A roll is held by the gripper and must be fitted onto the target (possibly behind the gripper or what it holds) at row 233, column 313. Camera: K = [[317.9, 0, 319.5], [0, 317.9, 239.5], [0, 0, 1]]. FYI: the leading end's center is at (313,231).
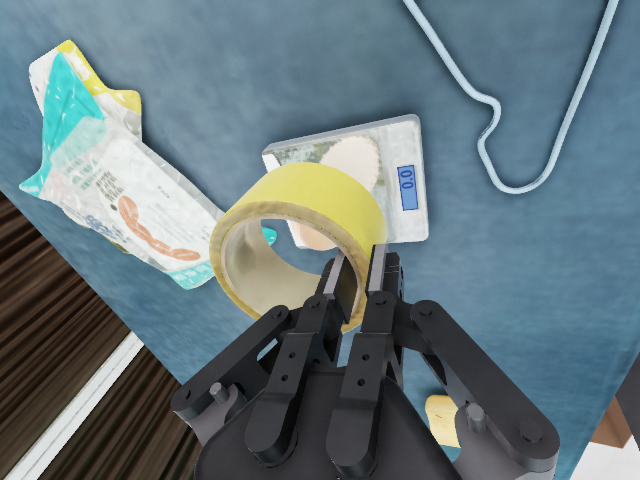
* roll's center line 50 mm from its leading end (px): (289,276)
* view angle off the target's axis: 41°
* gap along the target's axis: 4.3 mm
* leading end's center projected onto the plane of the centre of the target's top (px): (315,227)

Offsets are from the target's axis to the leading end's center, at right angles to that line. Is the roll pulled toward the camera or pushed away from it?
pulled

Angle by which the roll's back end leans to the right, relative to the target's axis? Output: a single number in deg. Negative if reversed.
-2

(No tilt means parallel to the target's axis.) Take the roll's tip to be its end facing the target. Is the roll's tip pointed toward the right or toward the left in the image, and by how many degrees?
Toward the right, 2°

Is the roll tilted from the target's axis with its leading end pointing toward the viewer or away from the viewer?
away

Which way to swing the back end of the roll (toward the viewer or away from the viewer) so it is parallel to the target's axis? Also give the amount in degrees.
away, 4°
